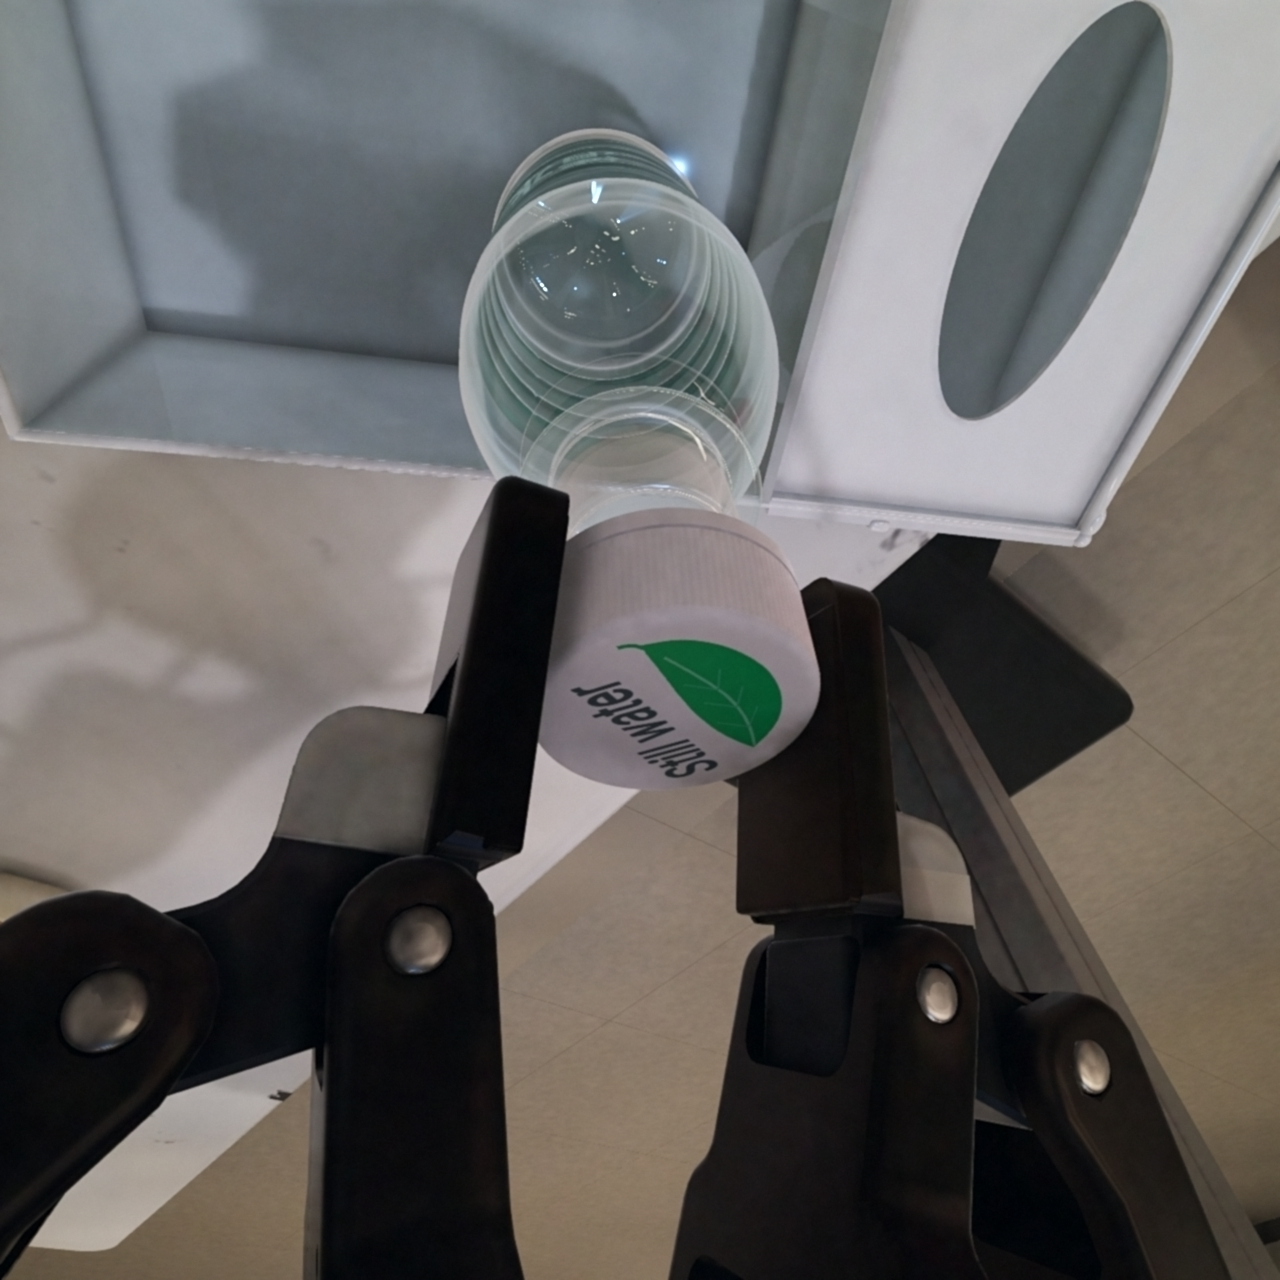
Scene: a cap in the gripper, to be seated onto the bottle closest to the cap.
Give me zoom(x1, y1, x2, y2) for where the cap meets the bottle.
zoom(540, 360, 950, 770)
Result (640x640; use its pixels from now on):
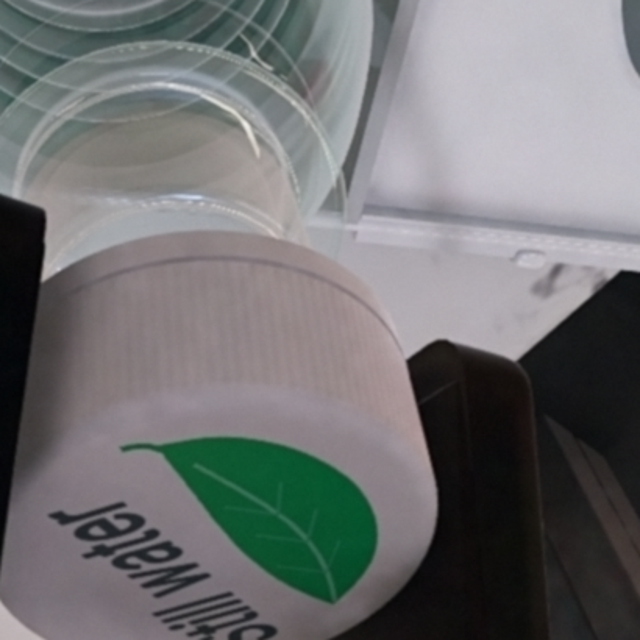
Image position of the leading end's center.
(189, 396)
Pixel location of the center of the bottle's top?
(171, 330)
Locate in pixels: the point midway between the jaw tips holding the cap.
(199, 330)
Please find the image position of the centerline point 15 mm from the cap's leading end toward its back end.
(210, 552)
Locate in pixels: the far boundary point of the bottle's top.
(190, 451)
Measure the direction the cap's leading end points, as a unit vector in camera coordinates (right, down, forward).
[-0.08, -0.74, 0.67]
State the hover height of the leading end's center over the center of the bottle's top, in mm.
6.8 mm
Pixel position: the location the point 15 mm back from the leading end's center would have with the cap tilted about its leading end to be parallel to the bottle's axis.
(210, 529)
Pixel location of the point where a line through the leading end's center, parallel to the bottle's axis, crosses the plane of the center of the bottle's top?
(181, 346)
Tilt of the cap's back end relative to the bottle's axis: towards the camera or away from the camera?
Away
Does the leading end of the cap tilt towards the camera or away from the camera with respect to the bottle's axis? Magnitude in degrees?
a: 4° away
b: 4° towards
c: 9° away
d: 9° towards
d
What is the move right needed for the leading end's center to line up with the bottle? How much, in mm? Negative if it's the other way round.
-0.6
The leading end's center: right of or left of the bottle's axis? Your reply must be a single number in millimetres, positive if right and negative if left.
0.6
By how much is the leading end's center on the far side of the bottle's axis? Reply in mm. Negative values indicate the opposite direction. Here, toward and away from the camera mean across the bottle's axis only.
1.7
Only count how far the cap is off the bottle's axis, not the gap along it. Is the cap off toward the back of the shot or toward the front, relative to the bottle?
Toward the back
